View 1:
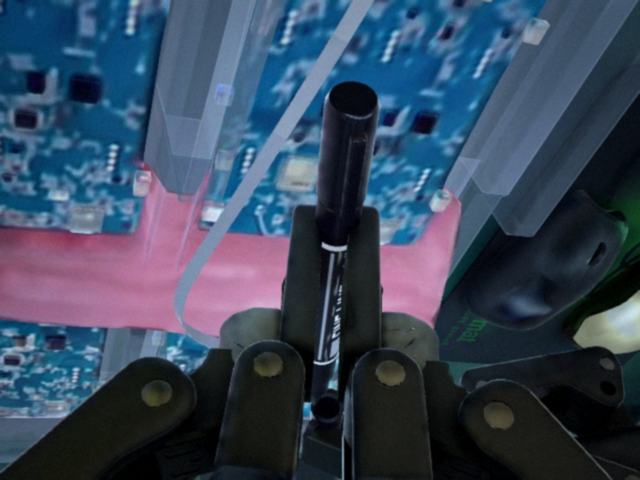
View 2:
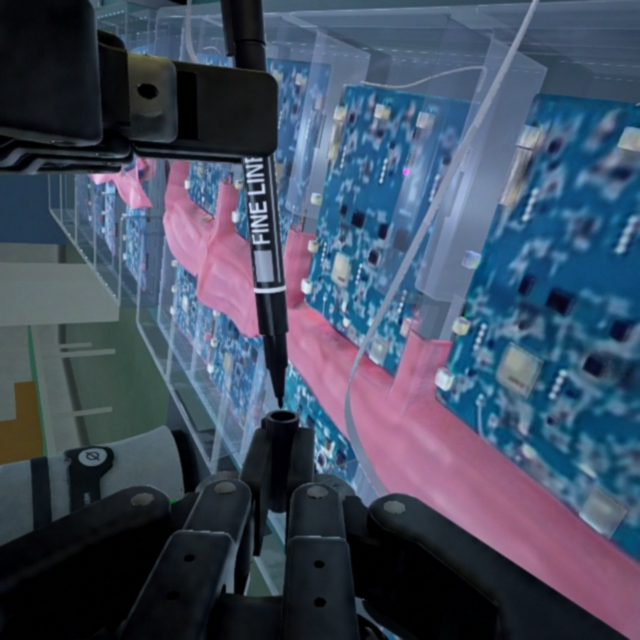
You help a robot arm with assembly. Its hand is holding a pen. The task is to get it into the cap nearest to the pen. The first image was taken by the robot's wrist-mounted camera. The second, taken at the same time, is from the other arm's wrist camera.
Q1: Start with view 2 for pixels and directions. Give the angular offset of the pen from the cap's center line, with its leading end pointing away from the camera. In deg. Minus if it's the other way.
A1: +1.4
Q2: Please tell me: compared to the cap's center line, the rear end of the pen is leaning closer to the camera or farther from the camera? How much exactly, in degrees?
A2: closer, 1.4°
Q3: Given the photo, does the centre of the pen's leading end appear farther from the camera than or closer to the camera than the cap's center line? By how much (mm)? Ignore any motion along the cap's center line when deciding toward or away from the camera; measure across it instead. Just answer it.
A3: farther, 4.4 mm
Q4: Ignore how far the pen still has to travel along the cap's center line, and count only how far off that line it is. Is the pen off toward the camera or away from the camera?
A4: away from the camera
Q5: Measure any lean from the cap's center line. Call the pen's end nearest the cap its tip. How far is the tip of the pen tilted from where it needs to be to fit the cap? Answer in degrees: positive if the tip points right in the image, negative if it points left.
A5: +6.2°
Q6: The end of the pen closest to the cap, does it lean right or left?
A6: It leans right.
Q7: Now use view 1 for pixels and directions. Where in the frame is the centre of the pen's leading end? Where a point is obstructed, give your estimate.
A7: (314, 404)
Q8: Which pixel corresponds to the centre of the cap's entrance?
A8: (327, 407)
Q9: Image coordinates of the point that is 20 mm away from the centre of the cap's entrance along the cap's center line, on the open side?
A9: (332, 375)
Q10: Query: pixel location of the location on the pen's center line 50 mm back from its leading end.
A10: (323, 331)
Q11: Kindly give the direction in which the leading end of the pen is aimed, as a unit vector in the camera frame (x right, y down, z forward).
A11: [-0.06, 0.58, 0.81]
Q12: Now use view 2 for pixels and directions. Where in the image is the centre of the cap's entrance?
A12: (283, 416)
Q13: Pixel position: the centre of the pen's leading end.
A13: (280, 408)
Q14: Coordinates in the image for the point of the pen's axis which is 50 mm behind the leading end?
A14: (267, 258)
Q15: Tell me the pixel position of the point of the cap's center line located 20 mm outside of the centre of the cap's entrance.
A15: (284, 356)
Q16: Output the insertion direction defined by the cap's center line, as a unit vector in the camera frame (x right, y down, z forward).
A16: [-0.04, 0.98, 0.21]
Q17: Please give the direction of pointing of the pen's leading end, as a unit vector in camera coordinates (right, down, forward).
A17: [0.06, 0.97, 0.24]
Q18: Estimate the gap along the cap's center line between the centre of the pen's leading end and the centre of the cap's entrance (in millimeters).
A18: 0.8 mm
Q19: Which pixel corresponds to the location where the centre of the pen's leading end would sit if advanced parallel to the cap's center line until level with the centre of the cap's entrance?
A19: (280, 410)
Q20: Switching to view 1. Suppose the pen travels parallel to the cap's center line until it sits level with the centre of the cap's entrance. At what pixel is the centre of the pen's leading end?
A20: (313, 405)
